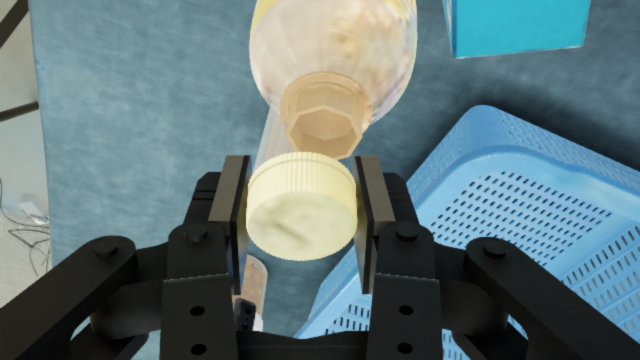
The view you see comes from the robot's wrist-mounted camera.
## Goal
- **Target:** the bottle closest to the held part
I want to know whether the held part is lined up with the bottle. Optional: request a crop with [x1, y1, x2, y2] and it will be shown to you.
[160, 40, 380, 260]
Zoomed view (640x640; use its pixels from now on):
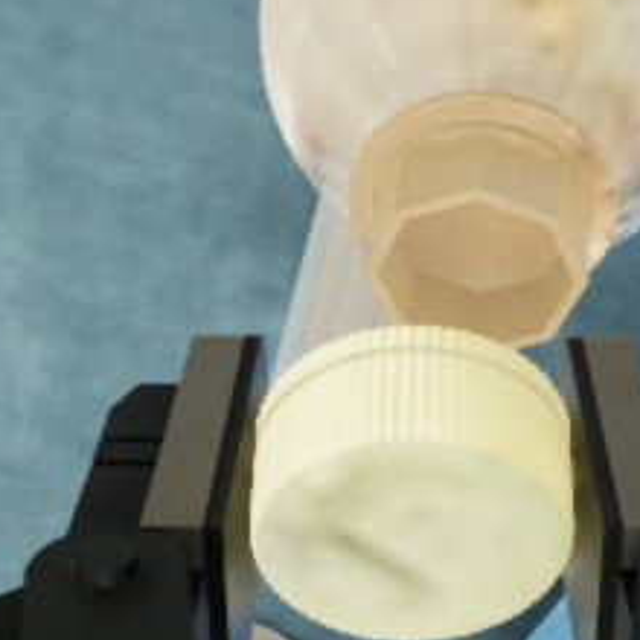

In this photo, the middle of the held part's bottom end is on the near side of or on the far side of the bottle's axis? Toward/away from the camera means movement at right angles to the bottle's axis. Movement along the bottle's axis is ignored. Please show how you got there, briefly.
Leading end at [413, 439], bottle at [475, 278]
Gap along the axis ≈ 30.8 mm
Pushed straight on, it lands at [434, 235]
Its miss has a component of 38.9 px to the near side
Scale that way ≈ 6.88 px/mm
Offset = 38.9 / 6.88 = 5.7 mm
Final answer: near side

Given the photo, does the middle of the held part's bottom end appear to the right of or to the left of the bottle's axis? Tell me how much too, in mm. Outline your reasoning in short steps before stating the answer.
Leading end at [413, 439], bottle at [475, 278]
Gap along the axis ≈ 30.8 mm
Pushed straight on, it lands at [434, 235]
Its miss has a component of 44.4 px left
Scale that way ≈ 9.03 px/mm
Offset = 44.4 / 9.03 = 4.9 mm
Final answer: left, 4.9 mm

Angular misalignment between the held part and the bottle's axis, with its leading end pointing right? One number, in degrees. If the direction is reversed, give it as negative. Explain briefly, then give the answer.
Leading end at [413, 439]
10 mm back along its center line: [414, 517]
If it were straight, that would be at [405, 517]
The difference has a component of 9.1 px right
At about 10.78 px/mm, that's 9.1 / 10.78 = 0.8 mm
Its rear end leans asin(0.8 / 10) = 5° that way, so its leading end points left
Final answer: -5

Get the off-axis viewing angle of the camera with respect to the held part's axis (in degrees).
46 degrees

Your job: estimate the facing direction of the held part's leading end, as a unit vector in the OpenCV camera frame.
[-0.03, -0.71, 0.70]

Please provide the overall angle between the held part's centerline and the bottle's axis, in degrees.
5 degrees
